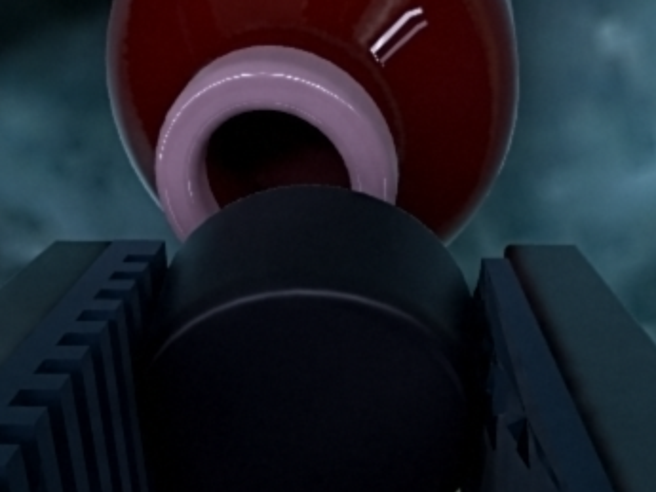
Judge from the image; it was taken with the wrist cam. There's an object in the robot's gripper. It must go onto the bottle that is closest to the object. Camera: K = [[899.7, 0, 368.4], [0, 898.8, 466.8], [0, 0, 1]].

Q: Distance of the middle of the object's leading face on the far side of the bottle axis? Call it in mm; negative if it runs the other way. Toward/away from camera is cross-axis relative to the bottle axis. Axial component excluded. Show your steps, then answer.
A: Leading end at (317, 332), bottle at (271, 194)
Gap along the axis ≈ 12.7 mm
Pushed straight on, it lands at (335, 259)
Its miss has a component of 39.2 px to the far side
Scale that way ≈ 9.95 px/mm
Offset = 39.2 / 9.95 = 3.9 mm
=> 3.9

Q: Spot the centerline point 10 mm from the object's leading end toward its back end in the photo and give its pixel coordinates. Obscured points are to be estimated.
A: (310, 406)

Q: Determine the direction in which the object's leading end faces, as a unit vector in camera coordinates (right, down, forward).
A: [0.01, -0.67, 0.75]

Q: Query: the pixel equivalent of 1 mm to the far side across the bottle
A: 10.3

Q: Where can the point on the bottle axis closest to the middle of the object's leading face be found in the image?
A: (243, 262)

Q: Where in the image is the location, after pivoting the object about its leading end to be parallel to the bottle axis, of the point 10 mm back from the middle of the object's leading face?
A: (299, 403)

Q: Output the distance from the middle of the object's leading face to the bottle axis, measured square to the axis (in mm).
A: 8.3
